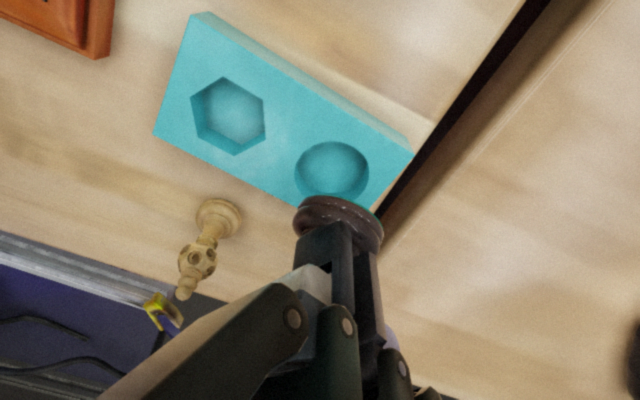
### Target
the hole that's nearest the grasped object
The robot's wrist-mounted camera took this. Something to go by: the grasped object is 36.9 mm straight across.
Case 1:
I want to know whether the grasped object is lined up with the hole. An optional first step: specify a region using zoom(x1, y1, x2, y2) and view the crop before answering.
zoom(220, 90, 450, 320)
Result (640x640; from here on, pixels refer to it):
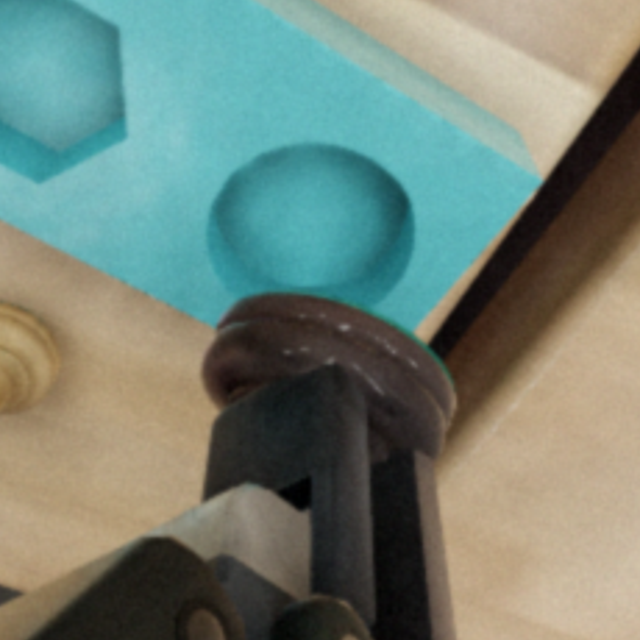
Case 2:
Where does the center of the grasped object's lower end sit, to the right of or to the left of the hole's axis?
right
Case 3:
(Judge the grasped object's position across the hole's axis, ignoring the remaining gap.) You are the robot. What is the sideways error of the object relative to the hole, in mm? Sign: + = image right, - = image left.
+4.3 mm
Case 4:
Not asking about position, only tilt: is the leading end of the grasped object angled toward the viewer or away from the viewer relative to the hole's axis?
toward
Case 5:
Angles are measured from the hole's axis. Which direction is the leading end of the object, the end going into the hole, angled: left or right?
right
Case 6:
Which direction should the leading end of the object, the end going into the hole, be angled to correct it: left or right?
left
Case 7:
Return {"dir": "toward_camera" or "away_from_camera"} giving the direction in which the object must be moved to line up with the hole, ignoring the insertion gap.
{"dir": "away_from_camera"}
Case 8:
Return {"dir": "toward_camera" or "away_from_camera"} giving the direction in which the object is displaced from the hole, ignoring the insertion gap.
{"dir": "toward_camera"}
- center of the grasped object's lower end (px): (337, 362)
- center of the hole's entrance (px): (310, 239)
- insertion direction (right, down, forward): [0.04, -0.55, 0.83]
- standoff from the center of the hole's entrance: 42.7 mm
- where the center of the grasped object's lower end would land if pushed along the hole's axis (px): (333, 224)
